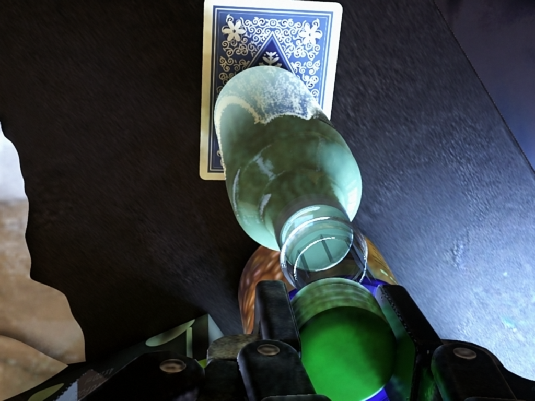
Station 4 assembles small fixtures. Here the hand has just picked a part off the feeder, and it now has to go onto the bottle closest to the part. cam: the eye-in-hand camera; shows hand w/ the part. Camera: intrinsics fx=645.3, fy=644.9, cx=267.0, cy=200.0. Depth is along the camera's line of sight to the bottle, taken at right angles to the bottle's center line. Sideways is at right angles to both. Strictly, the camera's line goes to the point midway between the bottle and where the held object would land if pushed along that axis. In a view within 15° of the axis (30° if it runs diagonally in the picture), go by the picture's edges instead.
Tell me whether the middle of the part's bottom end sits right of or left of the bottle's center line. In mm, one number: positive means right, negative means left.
-4.7

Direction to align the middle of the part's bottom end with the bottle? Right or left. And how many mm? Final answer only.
Right, 4.7 mm

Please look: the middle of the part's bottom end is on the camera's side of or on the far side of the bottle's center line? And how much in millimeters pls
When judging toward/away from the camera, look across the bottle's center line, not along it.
Far side, 3.0 mm

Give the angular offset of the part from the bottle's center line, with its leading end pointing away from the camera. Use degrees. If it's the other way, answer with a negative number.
+12

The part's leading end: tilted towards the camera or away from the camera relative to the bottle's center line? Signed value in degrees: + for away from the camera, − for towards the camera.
+12

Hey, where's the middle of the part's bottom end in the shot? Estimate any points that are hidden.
x=332, y=324

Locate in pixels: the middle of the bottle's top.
x=338, y=291

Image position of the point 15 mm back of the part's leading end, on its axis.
x=342, y=352

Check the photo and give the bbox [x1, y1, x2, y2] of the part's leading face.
[282, 277, 382, 369]

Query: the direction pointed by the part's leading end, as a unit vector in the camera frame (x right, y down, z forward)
[-0.05, -0.25, 0.97]

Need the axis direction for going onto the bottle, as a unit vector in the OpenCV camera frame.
[-0.13, -0.42, 0.90]

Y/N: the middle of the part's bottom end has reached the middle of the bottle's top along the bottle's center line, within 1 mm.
No

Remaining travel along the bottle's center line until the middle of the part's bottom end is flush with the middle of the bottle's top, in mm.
8.3 mm

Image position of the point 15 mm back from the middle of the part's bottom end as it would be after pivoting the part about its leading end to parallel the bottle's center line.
x=346, y=362

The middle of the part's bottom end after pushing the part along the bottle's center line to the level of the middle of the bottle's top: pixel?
x=325, y=306

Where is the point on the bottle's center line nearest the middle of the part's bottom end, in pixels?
x=346, y=308
